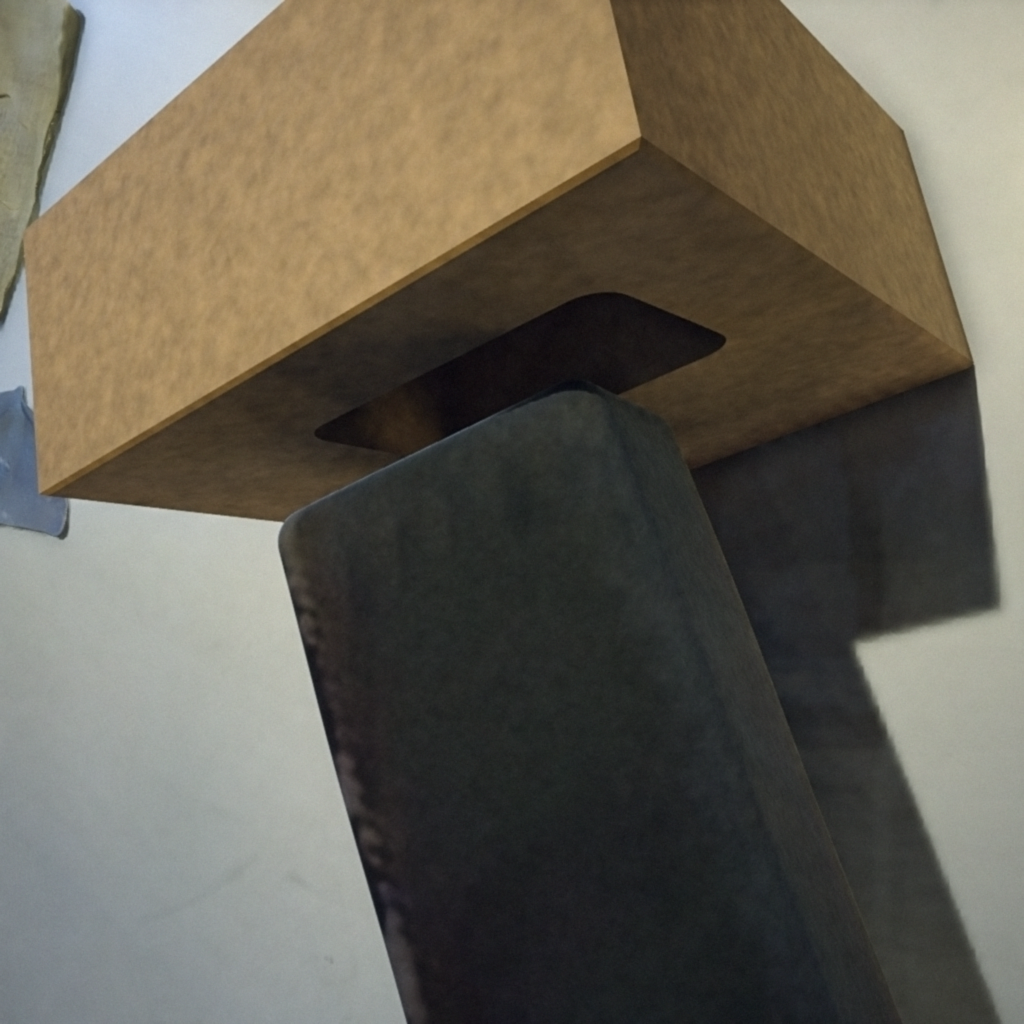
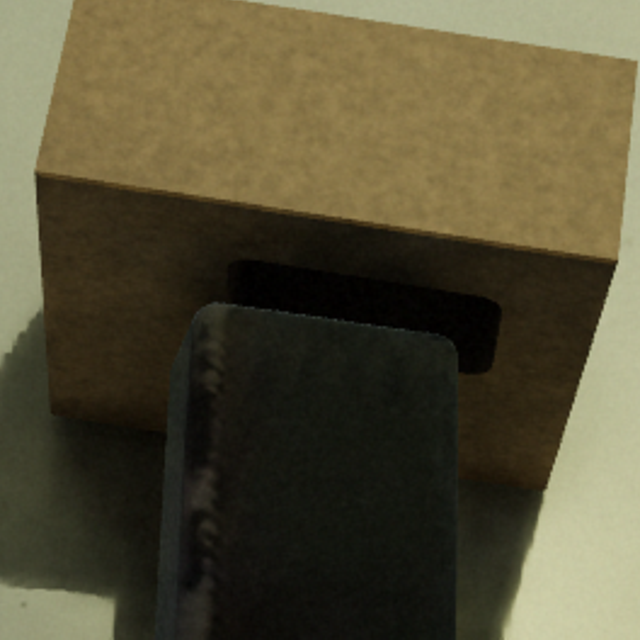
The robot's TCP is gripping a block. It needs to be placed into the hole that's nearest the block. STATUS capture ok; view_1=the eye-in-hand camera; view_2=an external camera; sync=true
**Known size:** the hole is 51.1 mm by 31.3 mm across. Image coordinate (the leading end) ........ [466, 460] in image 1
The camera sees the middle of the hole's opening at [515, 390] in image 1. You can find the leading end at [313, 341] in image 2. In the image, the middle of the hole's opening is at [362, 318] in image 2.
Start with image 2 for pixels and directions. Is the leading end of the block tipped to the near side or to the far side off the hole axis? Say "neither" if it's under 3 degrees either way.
Near side

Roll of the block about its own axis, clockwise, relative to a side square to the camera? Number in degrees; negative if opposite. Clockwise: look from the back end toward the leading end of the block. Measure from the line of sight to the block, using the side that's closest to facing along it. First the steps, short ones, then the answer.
Across its leading end, its midline runs from [188, 325] to [435, 356]
Square to the camera, that would run from [185, 337] to [440, 345]
So it's rolled about 13° clockwise
Final answer: 13

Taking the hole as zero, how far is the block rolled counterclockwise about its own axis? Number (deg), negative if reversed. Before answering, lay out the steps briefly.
Across its leading end, its midline runs from [188, 325] to [435, 356]
Matched to the hole, that would run from [185, 335] to [439, 347]
So it's rolled about 11° clockwise
Final answer: -11

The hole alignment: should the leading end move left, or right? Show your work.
Leading end at [313, 341], hole at [362, 318]
Gap along the axis ≈ 7.6 mm
Pushed straight in, it lands at [318, 304]
Its miss has a component of 45.0 px left
Scale that way ≈ 5.43 px/mm
Offset = 45.0 / 5.43 = 8.3 mm
Final answer: Right

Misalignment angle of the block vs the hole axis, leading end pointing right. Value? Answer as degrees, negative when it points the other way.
-7

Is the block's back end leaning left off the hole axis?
No

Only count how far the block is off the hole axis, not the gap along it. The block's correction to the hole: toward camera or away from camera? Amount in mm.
Away from camera, 2.5 mm.

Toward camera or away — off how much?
2.5 mm toward the camera.
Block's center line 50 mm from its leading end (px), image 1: [585, 831]
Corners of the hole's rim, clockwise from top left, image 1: [300, 435], [604, 279], [738, 342], [454, 465]
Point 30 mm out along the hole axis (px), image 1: [556, 609]
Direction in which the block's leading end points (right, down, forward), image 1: [-0.30, -0.92, 0.27]
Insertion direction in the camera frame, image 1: [-0.17, -0.95, 0.26]
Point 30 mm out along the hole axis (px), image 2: [340, 465]
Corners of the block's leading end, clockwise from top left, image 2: [203, 295], [456, 327], [415, 383], [173, 354]
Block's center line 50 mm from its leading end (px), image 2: [304, 606]
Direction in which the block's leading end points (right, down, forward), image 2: [0.02, -0.90, 0.44]
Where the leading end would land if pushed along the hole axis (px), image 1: [457, 408]
